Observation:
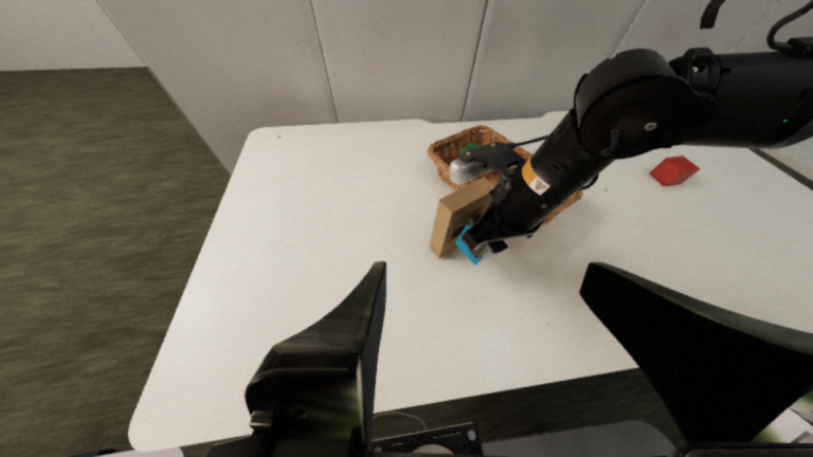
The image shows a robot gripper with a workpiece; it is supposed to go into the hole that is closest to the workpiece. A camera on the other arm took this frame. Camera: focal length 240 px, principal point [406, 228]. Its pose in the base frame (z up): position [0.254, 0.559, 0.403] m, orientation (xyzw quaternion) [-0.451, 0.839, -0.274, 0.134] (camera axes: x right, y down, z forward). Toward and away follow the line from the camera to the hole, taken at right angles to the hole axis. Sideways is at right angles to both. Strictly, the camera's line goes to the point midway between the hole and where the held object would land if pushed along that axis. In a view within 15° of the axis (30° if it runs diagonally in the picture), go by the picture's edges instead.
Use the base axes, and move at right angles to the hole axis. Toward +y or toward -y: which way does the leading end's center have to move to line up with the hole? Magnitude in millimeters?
-y, 3 mm
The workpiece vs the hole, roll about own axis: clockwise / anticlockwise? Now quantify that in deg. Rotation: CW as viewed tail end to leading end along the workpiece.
Clockwise, 12.9 deg
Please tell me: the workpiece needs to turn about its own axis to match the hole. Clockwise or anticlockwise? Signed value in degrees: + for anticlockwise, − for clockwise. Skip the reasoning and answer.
12.9
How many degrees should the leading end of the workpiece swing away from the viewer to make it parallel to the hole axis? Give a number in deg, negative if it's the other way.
1.3
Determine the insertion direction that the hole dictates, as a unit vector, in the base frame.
[1.00, 0.00, 0.00]
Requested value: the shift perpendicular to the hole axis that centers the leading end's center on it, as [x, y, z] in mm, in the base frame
[0.0, -3.0, -3.7]
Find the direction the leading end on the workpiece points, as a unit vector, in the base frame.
[1.00, 0.00, 0.03]
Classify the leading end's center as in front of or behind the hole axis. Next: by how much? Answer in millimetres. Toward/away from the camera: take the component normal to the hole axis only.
Unclear from this view: probably between 24 mm in front and 2 mm in front. I'd look again from closer, or from another side.
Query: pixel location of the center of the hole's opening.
[465, 224]
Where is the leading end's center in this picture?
[470, 229]
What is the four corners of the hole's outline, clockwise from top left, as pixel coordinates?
[457, 221], [481, 207], [473, 226], [451, 239]
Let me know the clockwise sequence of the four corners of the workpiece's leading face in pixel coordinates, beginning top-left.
[466, 223], [486, 214], [473, 233], [454, 243]
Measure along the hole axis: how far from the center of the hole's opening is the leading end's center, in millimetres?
14 mm
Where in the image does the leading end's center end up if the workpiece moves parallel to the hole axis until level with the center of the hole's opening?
[465, 223]
